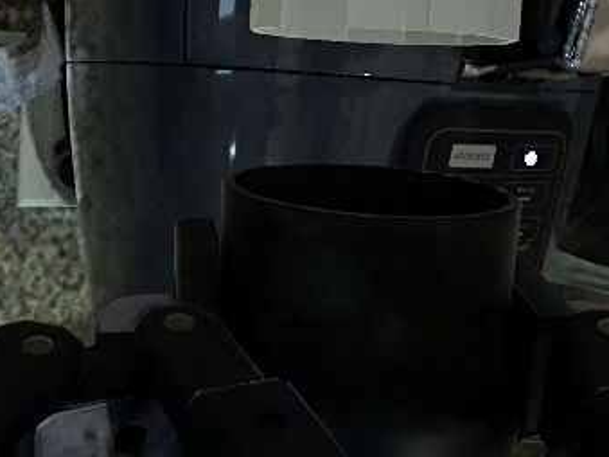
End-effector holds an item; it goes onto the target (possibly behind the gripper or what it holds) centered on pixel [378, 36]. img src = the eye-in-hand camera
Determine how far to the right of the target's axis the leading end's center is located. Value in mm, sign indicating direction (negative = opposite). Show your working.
Leading end at (367, 185), target at (378, 36)
Gap along the axis ≈ 23.8 mm
Pushed straight on, it lands at (377, 36)
Its miss has a component of 1.6 px left
Scale that way ≈ 6.42 px/mm
Offset = 1.6 / 6.42 = 0.2 mm
Answer: -0.2
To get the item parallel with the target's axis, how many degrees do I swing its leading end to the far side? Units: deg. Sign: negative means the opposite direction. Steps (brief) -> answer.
Leading end at (367, 185)
30 mm back along its center line: (358, 366)
If it were straight, that would be at (356, 370)
The difference has a component of 4.1 px to the far side
At about 1.91 px/mm, that's 4.1 / 1.91 = 2.1 mm
Its back end leans asin(2.1 / 30) = 4° that way, so its leading end points to the near side
Answer: +4
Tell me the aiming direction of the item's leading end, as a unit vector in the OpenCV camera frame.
[0.03, -0.99, -0.11]
